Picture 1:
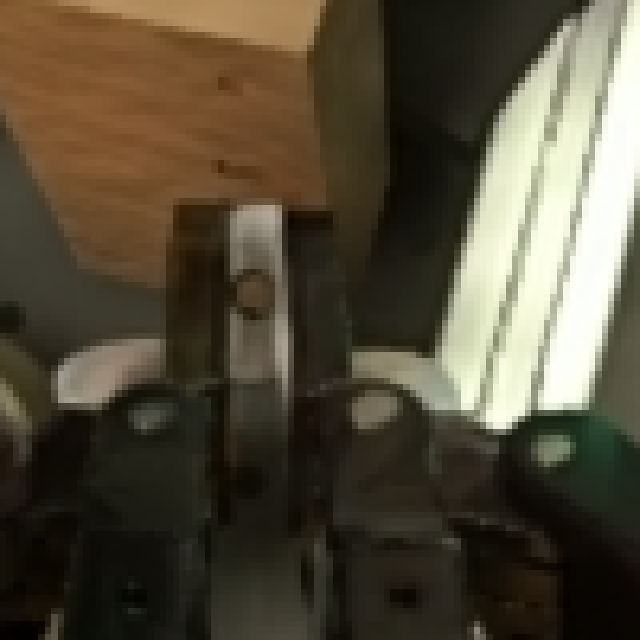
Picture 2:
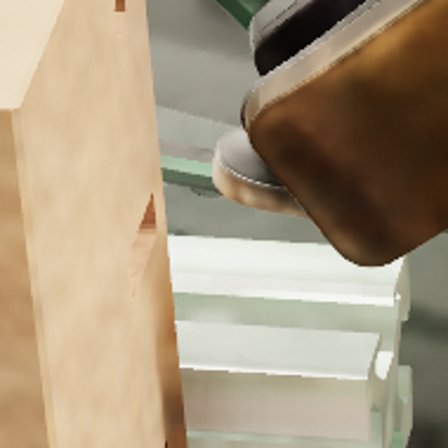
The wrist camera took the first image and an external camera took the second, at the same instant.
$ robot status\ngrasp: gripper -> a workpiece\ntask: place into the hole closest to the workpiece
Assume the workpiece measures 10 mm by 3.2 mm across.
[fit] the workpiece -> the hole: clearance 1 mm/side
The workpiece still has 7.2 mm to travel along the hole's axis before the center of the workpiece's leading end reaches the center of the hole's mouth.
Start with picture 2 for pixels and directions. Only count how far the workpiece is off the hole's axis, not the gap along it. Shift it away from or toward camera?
Away
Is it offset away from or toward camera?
Toward
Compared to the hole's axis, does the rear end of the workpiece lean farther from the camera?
Yes
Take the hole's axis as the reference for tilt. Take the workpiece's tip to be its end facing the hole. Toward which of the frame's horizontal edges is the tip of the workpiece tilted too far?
Toward the top edge
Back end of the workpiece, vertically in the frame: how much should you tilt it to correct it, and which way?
8.0°, up
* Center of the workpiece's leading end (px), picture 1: [257, 203]
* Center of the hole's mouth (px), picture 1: [257, 176]
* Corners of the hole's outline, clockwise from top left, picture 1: [213, 159], [298, 177], [300, 192], [217, 174]
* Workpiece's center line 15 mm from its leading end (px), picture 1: [253, 318]
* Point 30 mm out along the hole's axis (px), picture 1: [196, 380]
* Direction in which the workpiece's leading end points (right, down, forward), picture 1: [0.03, -0.98, 0.22]
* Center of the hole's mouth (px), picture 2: [142, 245]
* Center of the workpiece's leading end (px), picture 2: [214, 160]
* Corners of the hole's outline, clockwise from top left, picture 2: [153, 190], [157, 233], [132, 301], [127, 257]
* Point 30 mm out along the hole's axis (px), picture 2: [444, 260]
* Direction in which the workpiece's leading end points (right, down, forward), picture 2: [-0.97, -0.18, -0.17]
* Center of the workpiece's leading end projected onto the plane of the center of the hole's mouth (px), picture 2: [141, 157]
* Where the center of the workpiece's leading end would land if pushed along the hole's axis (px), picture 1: [272, 154]
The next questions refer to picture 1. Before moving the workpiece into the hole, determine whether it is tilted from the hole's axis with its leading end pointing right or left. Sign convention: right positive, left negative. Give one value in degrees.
-14.3
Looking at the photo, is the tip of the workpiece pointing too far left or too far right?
It's pointing too far left.
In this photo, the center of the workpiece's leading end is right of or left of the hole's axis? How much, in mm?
1.1 mm right
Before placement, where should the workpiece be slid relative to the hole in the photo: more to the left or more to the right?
It should be slid more to the left.
